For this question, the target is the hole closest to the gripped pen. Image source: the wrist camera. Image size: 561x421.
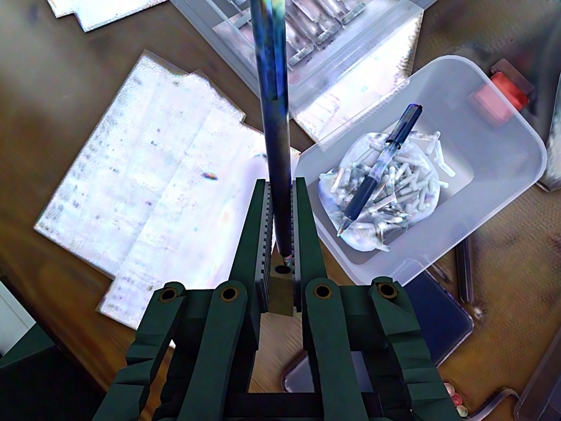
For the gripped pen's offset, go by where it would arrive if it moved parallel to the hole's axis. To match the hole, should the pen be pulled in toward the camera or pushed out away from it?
Pulled in

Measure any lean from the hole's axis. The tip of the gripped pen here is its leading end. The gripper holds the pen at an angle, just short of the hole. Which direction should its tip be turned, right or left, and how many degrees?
Left, 5 degrees

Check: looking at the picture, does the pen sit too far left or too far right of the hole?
Too far right

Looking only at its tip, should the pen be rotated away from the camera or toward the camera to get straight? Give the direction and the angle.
Toward the camera, 26°

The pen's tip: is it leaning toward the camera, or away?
away

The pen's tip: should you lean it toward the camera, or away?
toward
